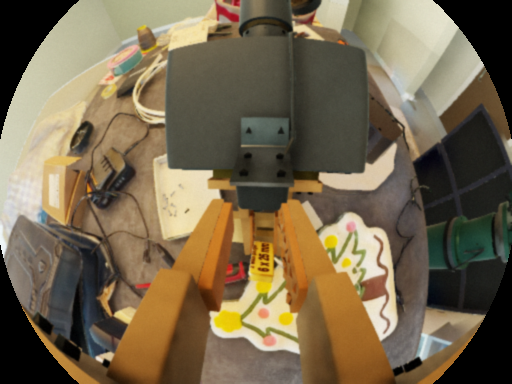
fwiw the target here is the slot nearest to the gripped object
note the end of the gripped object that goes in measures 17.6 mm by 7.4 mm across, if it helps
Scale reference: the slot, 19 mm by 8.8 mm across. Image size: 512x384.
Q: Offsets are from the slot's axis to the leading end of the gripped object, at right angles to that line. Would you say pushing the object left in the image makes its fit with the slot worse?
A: Yes

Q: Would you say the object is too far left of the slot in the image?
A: Yes

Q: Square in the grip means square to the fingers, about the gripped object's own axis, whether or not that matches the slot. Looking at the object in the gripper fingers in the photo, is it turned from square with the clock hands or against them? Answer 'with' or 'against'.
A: with

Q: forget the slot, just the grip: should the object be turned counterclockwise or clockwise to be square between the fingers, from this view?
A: counterclockwise

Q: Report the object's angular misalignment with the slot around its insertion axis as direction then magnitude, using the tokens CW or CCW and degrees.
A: CW 5

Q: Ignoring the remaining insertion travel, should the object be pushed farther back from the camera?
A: No.

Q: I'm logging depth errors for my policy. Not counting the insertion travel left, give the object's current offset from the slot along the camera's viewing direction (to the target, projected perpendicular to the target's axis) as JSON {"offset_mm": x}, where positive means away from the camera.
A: {"offset_mm": 11.3}

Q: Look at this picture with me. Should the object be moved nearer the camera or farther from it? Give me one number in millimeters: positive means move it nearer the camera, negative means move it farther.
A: +11.3 mm
